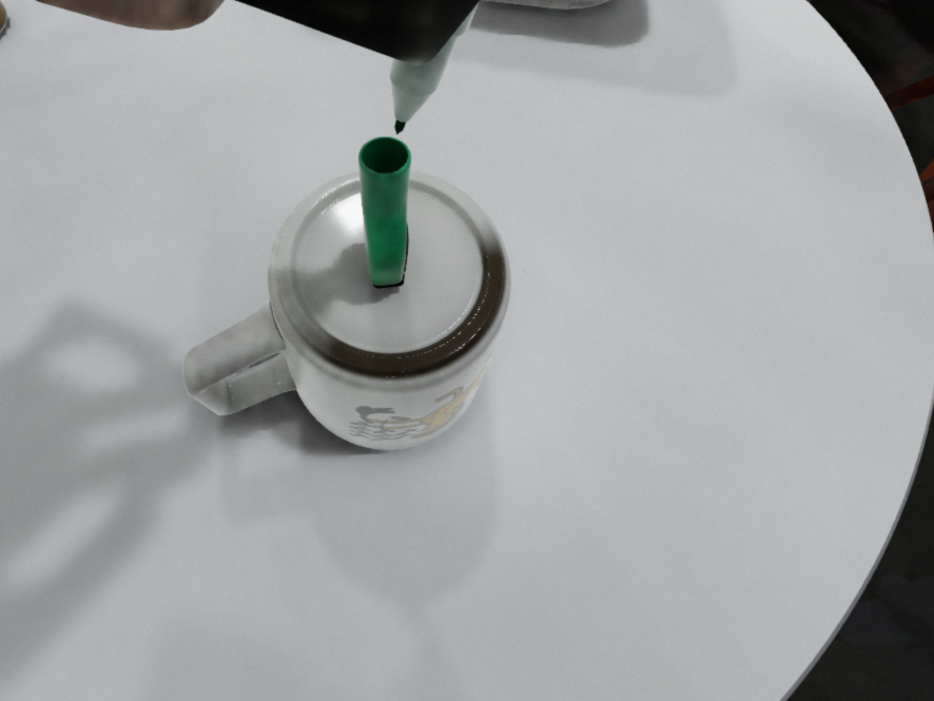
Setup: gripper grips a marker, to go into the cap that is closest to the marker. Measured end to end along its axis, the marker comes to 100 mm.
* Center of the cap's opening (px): x=384, y=155
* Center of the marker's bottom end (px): x=396, y=134
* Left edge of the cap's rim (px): x=361, y=154
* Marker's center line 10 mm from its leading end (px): x=409, y=95
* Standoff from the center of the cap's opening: 5.4 mm
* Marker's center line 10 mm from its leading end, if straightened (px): x=399, y=93
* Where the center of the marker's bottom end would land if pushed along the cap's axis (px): x=396, y=153
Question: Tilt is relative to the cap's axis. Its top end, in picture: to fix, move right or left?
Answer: left
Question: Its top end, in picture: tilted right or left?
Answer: right
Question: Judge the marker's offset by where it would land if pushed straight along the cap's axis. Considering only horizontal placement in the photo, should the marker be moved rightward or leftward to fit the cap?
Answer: It should be moved leftward.
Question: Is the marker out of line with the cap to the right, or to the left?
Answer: right
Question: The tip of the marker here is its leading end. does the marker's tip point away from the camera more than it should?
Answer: yes
